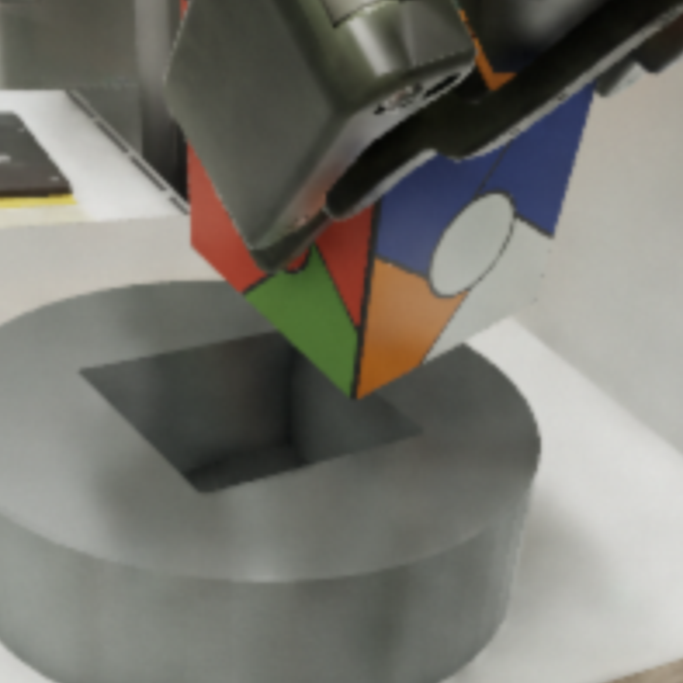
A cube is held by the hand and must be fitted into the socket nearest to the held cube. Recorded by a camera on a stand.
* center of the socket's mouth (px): [251, 401]
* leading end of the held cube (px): [366, 276]
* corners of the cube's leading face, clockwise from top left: [188, 247], [377, 166], [537, 304], [352, 404]
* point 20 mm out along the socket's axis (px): [252, 319]
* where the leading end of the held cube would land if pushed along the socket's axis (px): [358, 379]
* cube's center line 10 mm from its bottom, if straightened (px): [369, 232]
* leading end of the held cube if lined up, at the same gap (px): [252, 294]
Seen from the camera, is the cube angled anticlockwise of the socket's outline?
Yes
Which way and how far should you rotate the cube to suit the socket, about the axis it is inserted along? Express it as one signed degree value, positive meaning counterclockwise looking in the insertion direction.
-8°
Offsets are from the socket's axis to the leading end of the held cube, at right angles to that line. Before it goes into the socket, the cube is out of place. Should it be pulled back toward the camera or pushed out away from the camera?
Pulled back
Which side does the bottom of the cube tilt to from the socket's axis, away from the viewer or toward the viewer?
away
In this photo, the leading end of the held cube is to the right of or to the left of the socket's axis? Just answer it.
right
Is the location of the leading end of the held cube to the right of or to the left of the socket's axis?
right
